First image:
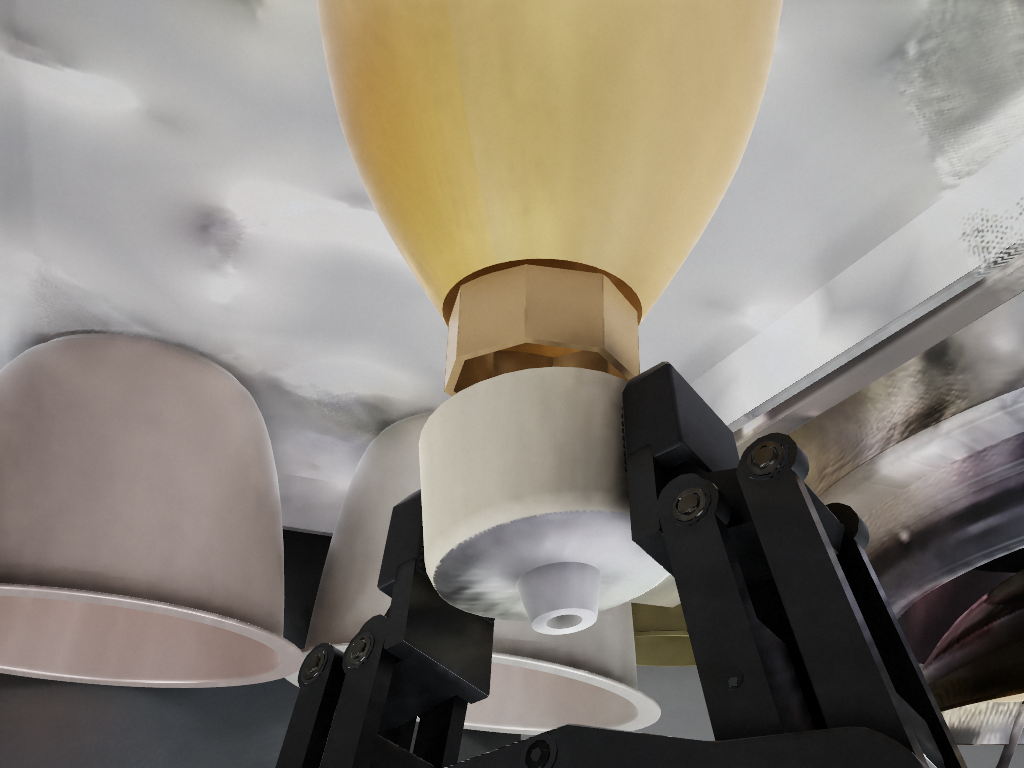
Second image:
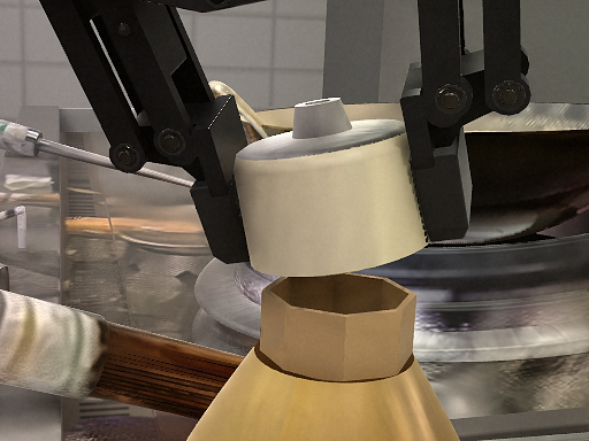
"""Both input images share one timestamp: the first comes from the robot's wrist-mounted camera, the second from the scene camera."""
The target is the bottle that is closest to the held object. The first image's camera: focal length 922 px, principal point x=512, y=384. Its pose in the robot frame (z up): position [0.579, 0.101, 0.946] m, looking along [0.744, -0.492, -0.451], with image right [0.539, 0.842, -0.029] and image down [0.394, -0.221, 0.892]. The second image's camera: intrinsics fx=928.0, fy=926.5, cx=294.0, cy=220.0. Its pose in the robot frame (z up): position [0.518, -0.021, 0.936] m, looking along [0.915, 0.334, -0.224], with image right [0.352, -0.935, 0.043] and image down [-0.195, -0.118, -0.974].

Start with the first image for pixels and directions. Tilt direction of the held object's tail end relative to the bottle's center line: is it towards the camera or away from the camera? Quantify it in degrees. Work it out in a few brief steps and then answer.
If it were straight, the held object would be seen about 66° from end-on
It's seen about 57° from end-on
Its tail end leans 66 - 57 = 9° towards the camera, so its leading end points away from the camera
Final answer: towards, 9 degrees
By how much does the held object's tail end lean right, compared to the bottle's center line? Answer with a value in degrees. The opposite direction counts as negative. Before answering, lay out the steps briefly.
Leading end at x=537, y=433
30 mm back along its center line: x=561, y=616
If it were straight, that would be at x=534, y=628
The difference has a component of 26.8 px right
At about 7.22 px/mm, that's 26.8 / 7.22 = 3.7 mm
Its tail end leans asin(3.7 / 30) = 7° that way, so its leading end points left
Final answer: 7
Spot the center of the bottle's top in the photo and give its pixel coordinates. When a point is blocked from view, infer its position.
x=540, y=386
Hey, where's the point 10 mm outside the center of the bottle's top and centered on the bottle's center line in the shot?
x=539, y=444
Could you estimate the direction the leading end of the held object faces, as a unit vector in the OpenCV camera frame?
[-0.09, -0.80, 0.60]
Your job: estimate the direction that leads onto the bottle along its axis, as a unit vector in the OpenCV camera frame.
[0.03, -0.89, 0.45]
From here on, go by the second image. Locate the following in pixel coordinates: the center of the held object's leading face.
x=342, y=253
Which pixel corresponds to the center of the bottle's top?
x=339, y=291
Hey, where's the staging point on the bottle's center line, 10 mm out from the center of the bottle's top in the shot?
x=342, y=244
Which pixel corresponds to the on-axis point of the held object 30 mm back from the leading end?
x=318, y=106
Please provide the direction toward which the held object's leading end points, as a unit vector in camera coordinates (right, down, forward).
[0.17, 0.96, 0.23]
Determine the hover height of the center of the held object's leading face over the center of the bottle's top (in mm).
8.3 mm
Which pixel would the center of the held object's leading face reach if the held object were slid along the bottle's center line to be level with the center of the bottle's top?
x=340, y=292
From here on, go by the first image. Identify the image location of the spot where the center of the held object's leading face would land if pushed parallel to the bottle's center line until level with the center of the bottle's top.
x=538, y=386
